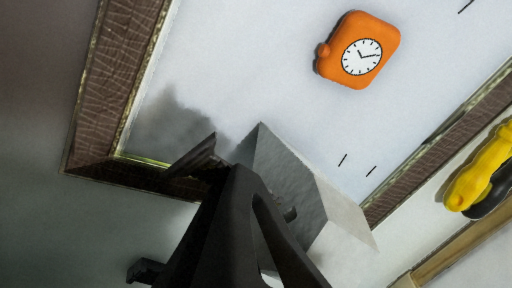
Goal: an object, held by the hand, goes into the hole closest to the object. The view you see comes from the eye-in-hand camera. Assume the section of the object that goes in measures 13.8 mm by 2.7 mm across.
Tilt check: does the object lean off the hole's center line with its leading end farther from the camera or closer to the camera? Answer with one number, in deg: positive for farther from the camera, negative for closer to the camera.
1
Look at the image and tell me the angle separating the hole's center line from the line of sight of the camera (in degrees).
46°
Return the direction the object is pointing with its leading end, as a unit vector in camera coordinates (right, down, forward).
[0.67, 0.46, 0.58]
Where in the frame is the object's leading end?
(276, 206)
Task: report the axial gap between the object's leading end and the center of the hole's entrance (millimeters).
7.5 mm
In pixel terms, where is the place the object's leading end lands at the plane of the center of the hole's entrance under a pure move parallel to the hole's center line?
(285, 212)
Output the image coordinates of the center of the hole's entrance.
(281, 220)
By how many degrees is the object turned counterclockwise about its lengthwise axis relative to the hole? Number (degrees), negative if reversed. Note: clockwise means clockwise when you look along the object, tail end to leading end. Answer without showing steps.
-4
